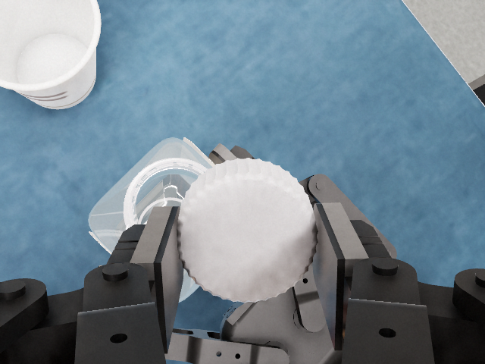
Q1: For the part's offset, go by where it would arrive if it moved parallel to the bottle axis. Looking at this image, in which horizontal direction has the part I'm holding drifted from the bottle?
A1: To the right.

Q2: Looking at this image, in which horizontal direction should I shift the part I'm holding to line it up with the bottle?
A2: To the left.

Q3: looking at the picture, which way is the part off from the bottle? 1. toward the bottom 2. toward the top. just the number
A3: 1

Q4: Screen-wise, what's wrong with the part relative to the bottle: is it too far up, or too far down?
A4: It's too far down on the screen.

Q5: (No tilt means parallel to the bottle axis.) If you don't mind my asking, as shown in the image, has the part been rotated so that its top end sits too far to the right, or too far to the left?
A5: Its top end sits 6° too far to the left.

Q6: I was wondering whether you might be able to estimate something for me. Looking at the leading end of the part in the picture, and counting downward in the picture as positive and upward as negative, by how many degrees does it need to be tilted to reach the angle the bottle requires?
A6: +26°

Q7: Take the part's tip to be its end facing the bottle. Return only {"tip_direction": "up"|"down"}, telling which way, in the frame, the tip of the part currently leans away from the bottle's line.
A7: {"tip_direction": "up"}
